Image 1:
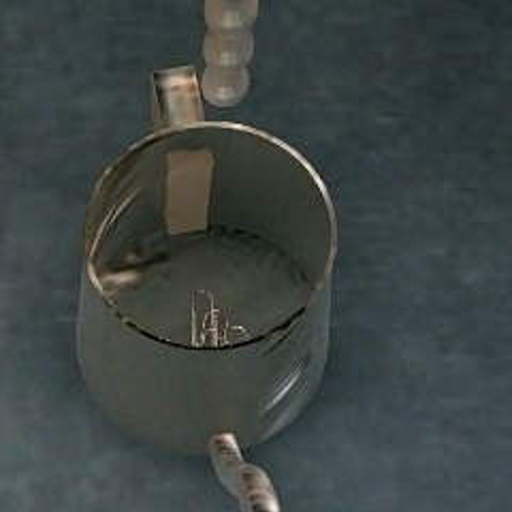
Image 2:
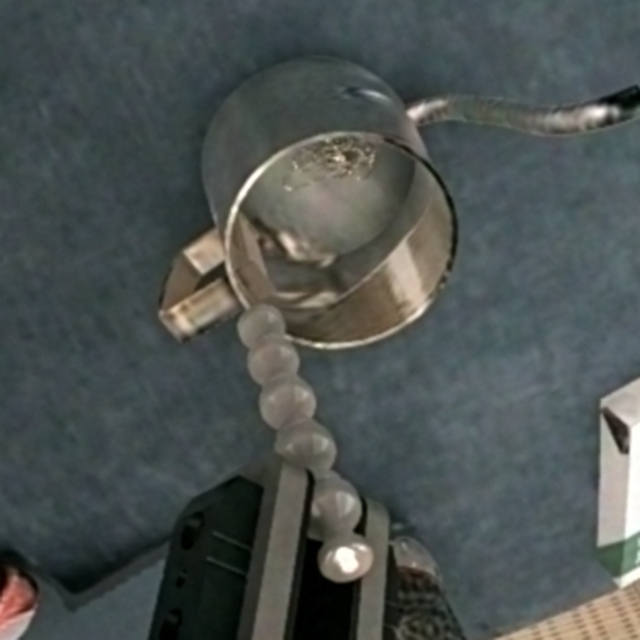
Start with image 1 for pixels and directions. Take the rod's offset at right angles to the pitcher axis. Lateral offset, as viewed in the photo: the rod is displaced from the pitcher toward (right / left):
Right
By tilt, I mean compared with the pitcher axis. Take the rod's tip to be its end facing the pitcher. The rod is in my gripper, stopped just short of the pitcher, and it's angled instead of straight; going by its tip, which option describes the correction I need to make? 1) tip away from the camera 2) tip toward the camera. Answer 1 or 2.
2
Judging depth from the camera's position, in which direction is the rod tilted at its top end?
Toward the camera's position
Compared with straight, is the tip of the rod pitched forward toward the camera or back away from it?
The tip is pitched back away from the camera.
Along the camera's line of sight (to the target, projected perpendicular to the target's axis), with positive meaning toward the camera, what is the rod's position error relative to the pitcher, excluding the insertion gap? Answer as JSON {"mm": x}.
{"mm": -25}
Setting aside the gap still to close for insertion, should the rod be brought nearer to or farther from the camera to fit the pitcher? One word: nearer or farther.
nearer
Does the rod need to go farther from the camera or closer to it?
Closer to the camera, by 25 mm.
